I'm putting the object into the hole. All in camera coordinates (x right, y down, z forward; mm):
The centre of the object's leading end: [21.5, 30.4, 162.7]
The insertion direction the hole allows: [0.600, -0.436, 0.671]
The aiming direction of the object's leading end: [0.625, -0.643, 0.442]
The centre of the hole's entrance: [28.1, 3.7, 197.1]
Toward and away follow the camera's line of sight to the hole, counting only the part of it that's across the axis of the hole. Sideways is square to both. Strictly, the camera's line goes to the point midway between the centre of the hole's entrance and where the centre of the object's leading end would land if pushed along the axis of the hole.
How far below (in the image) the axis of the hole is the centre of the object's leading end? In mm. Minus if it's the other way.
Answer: 19.8

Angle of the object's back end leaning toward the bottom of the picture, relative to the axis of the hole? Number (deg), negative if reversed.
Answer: 5

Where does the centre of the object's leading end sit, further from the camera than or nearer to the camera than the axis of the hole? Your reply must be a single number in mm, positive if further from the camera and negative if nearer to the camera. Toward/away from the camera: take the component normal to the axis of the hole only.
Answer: -7.3

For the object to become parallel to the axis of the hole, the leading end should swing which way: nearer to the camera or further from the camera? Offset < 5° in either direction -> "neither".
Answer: Further
